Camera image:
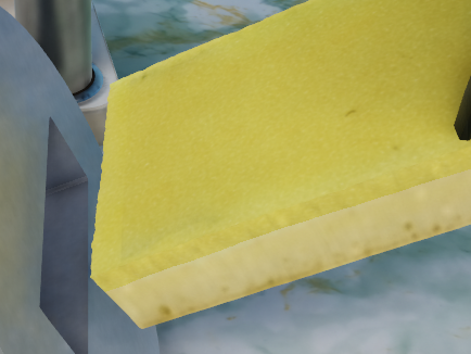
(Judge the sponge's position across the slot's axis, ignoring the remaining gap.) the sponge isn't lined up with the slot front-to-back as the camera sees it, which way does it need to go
back, away from the camera
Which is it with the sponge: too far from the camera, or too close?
Too close to the camera, 2.5 mm.
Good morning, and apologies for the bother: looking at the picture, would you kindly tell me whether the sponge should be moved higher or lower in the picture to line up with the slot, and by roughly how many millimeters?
Lower, by 3.7 mm
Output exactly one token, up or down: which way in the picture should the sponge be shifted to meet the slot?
down
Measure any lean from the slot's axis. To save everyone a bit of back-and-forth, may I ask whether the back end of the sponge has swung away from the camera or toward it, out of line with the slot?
Toward
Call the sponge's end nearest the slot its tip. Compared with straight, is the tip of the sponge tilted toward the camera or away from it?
The tip is tilted 8° away from the camera.
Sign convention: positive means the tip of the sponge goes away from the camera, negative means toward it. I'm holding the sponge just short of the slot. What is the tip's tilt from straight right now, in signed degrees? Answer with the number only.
8
